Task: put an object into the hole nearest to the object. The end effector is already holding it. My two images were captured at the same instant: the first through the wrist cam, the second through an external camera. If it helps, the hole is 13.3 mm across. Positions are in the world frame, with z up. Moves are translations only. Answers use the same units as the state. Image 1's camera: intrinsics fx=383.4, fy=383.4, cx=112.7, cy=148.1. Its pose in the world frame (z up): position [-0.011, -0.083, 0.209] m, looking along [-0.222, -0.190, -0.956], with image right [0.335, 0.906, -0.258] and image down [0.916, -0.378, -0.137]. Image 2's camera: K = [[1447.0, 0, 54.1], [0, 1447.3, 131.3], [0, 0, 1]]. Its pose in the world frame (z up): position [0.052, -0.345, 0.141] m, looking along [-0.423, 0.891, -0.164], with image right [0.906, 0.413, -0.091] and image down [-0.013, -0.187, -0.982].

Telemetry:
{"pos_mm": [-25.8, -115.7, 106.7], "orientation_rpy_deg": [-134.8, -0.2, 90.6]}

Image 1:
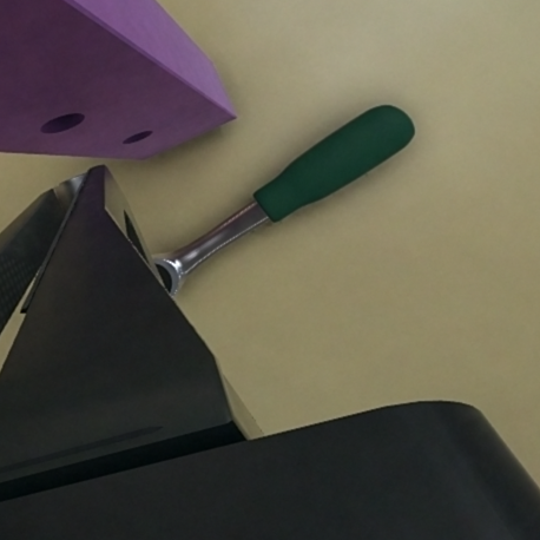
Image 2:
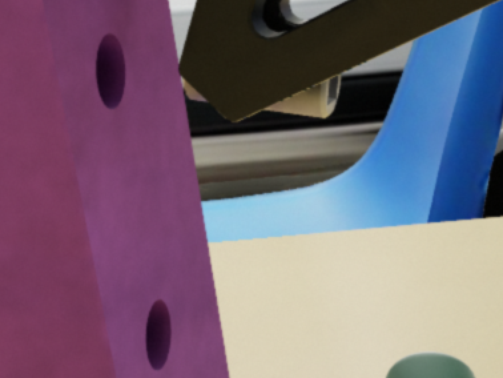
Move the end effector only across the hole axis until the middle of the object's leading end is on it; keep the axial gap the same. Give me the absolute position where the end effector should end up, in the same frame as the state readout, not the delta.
[-25.8, -113.6, 105.7]
